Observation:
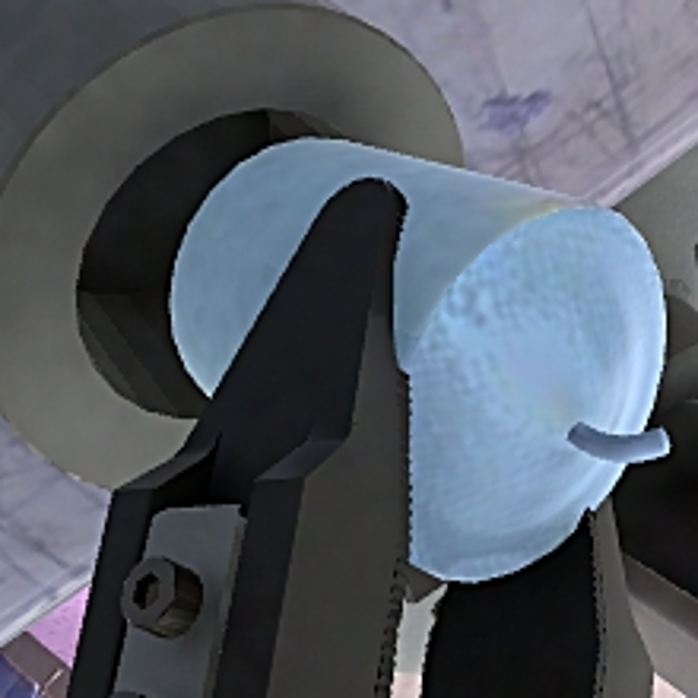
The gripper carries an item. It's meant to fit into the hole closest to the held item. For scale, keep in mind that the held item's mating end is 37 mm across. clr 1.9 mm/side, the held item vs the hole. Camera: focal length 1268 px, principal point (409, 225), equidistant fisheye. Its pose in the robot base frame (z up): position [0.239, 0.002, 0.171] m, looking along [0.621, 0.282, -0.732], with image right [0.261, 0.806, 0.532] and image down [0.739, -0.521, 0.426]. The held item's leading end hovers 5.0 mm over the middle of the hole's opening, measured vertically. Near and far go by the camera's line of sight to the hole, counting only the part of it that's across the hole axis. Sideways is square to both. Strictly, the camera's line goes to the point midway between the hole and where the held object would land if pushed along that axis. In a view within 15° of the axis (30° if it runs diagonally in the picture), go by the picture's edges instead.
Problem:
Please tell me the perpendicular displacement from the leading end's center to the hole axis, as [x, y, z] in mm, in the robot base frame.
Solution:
[-0.4, -4.0, 0.0]
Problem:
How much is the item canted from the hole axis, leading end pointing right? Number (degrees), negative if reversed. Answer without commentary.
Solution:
-11
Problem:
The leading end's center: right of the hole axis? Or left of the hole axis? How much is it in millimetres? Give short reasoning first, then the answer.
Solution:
Leading end at (289, 276), hole at (240, 272)
Gap along the axis ≈ 5.0 mm
Pushed straight in, it lands at (269, 256)
Its miss has a component of 31.7 px right
Scale that way ≈ 8.47 px/mm
Offset = 31.7 / 8.47 = 3.7 mm
Answer: 3.7 mm right
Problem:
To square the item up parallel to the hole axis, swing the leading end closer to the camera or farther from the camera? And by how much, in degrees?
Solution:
2° closer
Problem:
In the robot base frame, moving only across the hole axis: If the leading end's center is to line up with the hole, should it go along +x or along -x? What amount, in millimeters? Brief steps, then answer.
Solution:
Move right ≈ -3.7 mm, along [-0.26, 0.96, 0.00]
Move farther from the camera ≈ -1.4 mm, along [0.96, 0.26, 0.00]
x: -3.7 × -0.26 + -1.4 × 0.96 = -0.4 mm
Answer: 0.4 mm -x
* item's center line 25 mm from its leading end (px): (430, 347)
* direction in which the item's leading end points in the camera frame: [-0.64, -0.26, 0.72]
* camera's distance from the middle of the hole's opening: 14.9 cm
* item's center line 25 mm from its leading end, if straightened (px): (403, 389)
